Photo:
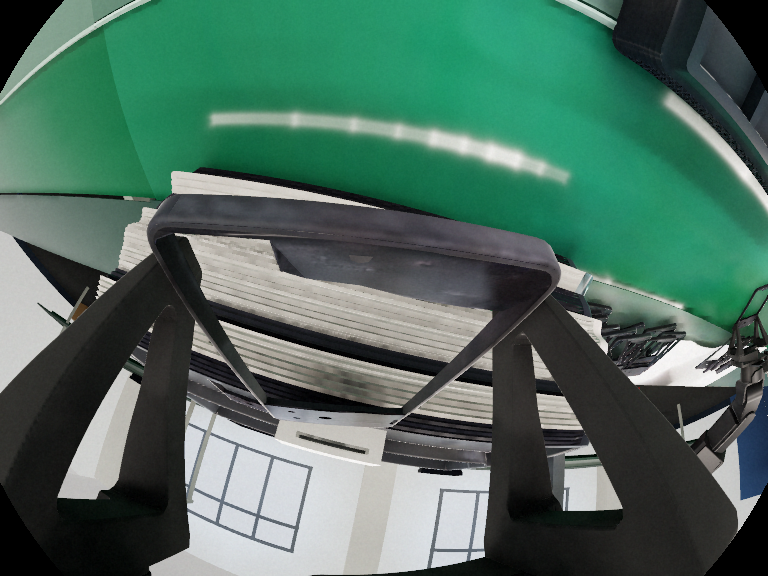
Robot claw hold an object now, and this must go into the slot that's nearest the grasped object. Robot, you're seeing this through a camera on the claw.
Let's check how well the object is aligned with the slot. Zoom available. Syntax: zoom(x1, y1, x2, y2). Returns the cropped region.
zoom(140, 90, 560, 510)
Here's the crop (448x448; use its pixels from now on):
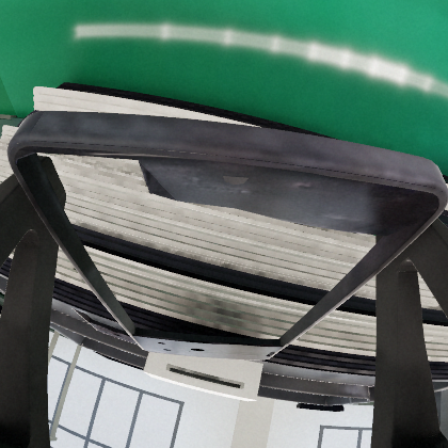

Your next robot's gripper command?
Twist the object 11° clockwise, as seen from its tail end. Shift the object 1.8 mm right and 4.5 mm down in the image. Then guide it straight in.

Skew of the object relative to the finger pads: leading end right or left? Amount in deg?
0°
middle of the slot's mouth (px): [205, 377]
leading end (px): [205, 353]
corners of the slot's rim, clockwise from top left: [167, 363], [244, 382], [243, 389], [165, 369]

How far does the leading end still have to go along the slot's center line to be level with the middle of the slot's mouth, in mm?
Hard to tell when looking along the axis: roughly 109 to 143 mm. A side view would settle it.
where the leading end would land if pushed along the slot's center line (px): [203, 372]
